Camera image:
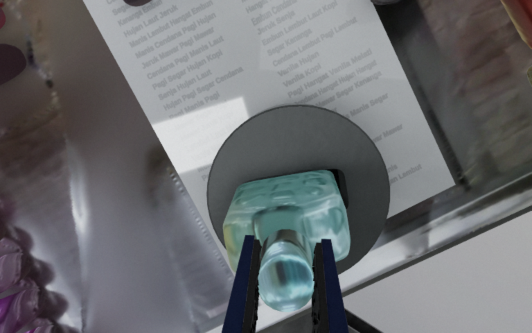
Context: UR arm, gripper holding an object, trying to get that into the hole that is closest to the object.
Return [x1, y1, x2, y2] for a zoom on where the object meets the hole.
[190, 113, 410, 333]
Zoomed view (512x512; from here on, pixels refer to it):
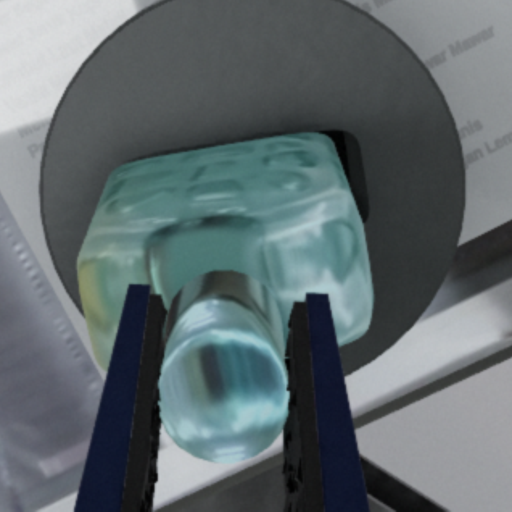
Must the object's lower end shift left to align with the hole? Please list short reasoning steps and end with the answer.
Leading end at (226, 195), hole at (251, 196)
Gap along the axis ≈ 2.9 mm
Pushed straight in, it lands at (225, 192)
Its miss has a component of 25.2 px left
Scale that way ≈ 3.79 px/mm
Offset = 25.2 / 3.79 = 6.6 mm
=> no
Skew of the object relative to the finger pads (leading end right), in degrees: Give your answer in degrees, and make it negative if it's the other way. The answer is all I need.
0
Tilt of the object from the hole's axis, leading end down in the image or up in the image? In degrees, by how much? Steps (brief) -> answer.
Leading end at (226, 195)
50 mm back along its center line: (225, 268)
If it were straight, that would be at (229, 247)
The difference has a component of 21.1 px down in the image
At about 4.52 px/mm, that's 21.1 / 4.52 = 4.7 mm
Its rear end leans asin(4.7 / 50) = 5° that way, so its leading end points up in the image
=> 5° up
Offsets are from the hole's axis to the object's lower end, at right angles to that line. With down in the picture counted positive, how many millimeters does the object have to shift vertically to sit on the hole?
0.9 mm
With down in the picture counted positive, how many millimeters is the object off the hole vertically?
-0.9 mm
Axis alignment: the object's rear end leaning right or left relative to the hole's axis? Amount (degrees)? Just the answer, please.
1° left
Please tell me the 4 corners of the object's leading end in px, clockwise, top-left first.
(104, 164), (331, 126), (346, 225), (125, 260)
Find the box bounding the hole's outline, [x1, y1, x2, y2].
[128, 124, 373, 265]
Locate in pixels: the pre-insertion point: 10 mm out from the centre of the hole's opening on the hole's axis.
(252, 205)
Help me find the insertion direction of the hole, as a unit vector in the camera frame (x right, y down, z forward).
[0.03, -0.16, 0.99]
